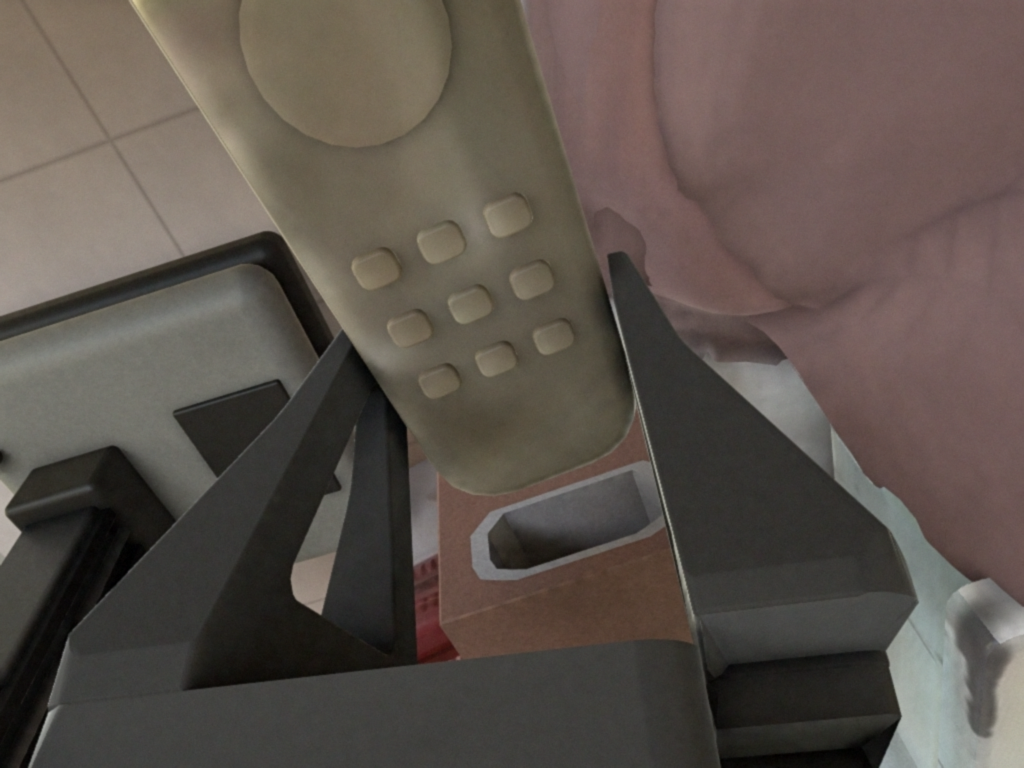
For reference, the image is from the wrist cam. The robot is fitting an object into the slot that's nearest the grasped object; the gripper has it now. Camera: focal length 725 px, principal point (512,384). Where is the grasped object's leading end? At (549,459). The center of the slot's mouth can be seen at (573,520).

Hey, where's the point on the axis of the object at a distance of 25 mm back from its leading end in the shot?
(510,374)

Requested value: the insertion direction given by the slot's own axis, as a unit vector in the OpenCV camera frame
[0.34, 0.76, 0.55]

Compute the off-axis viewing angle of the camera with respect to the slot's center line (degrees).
45

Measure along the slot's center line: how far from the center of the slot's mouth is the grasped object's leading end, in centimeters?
3.02 cm

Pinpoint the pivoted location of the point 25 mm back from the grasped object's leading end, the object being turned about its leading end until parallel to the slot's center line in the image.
(509,368)

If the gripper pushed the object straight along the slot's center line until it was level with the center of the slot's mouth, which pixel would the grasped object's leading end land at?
(589,550)

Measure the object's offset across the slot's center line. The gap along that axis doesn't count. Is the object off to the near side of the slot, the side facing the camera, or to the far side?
near

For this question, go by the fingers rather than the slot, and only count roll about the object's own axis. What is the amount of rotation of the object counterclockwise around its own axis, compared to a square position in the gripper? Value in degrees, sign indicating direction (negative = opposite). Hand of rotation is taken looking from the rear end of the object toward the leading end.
11

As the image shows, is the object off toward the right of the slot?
Yes

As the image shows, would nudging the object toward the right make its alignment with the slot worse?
Yes

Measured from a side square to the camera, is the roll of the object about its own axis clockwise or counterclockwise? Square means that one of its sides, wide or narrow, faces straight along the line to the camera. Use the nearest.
clockwise

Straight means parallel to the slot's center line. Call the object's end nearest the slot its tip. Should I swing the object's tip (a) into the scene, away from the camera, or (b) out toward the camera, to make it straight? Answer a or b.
b

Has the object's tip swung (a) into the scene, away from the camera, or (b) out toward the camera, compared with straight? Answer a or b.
a

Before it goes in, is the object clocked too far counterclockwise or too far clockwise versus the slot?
counterclockwise
